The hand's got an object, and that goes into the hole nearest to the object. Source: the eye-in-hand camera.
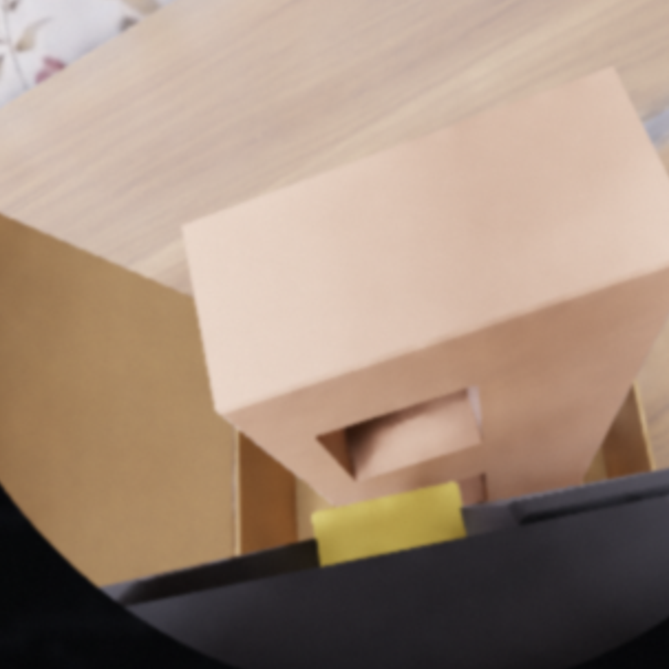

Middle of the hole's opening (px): (408, 440)
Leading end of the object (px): (392, 509)
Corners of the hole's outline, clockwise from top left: (314, 436), (478, 384), (483, 442), (355, 482)
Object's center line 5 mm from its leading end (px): (396, 531)
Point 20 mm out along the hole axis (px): (433, 526)
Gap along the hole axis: 12.9 mm
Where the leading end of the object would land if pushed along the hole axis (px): (378, 455)
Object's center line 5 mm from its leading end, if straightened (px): (398, 530)
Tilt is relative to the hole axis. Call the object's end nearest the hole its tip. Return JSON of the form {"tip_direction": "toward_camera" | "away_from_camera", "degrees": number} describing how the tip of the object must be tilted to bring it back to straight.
{"tip_direction": "away_from_camera", "degrees": 4}
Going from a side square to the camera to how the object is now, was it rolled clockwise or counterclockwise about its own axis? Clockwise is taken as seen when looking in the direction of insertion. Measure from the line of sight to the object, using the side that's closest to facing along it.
Counterclockwise
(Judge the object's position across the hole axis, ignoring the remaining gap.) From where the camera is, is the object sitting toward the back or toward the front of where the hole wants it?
back
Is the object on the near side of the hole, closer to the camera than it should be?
No
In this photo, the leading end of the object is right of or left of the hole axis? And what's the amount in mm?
Left, 7.4 mm
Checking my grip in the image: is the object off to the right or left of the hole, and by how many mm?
Left, 7.4 mm
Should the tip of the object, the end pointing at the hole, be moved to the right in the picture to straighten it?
No
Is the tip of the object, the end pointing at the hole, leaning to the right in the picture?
Yes
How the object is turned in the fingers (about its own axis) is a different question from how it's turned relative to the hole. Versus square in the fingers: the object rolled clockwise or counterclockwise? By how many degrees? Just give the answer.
0°
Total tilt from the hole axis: 6°
